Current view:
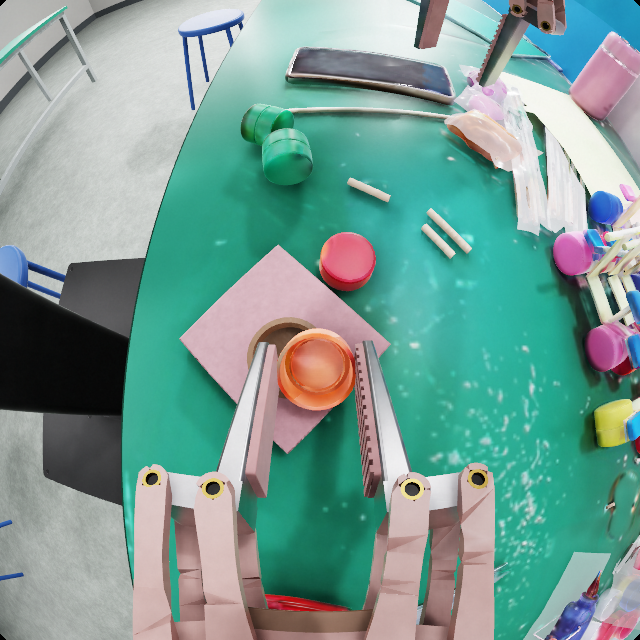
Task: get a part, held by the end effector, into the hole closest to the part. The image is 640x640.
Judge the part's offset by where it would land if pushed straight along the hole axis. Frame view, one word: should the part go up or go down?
up
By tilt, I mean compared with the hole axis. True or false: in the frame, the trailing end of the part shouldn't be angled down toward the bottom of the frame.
True
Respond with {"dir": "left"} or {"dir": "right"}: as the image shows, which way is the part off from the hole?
{"dir": "right"}
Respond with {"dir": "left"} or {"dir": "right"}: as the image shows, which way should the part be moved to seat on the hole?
{"dir": "left"}
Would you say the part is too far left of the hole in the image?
No
